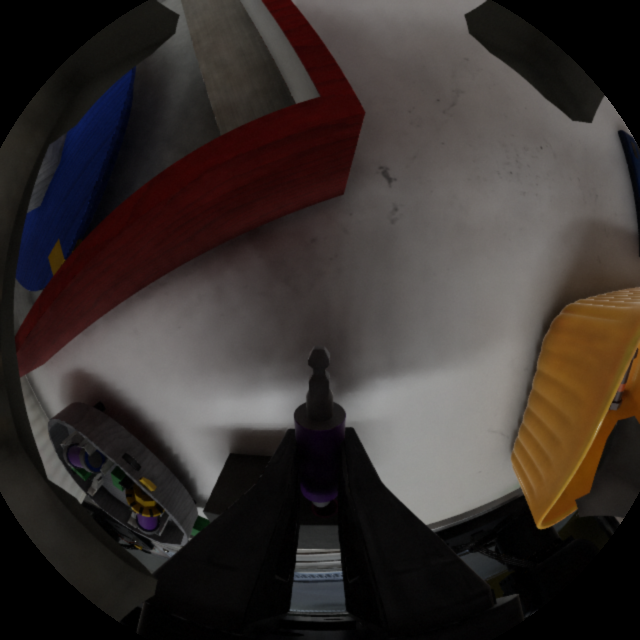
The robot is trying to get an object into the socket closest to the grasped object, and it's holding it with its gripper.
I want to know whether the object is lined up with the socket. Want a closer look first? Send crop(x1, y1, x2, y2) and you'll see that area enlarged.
crop(270, 440, 370, 540)
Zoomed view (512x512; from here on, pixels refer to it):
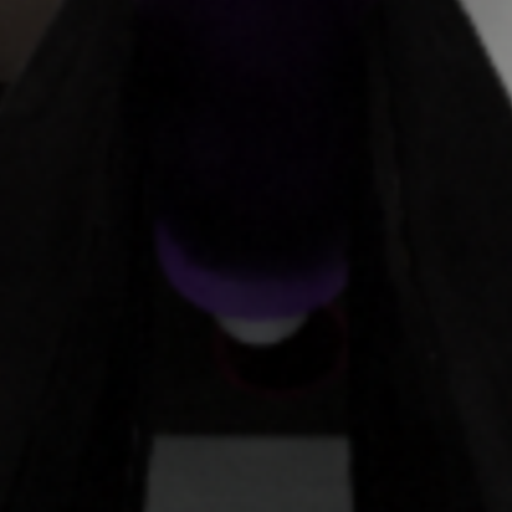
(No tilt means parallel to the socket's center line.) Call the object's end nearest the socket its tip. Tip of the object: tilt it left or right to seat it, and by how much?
Right by 3°
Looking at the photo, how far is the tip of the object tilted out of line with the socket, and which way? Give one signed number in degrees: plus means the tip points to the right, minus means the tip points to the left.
-3°
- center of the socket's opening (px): [283, 342]
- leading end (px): [261, 320]
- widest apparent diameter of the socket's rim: 122 px
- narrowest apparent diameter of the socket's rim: 93 px
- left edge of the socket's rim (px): [222, 348]
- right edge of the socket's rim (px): [343, 334]
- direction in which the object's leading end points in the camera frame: [0.01, 0.96, 0.28]
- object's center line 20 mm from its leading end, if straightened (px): [245, 199]
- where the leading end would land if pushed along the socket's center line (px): [264, 343]
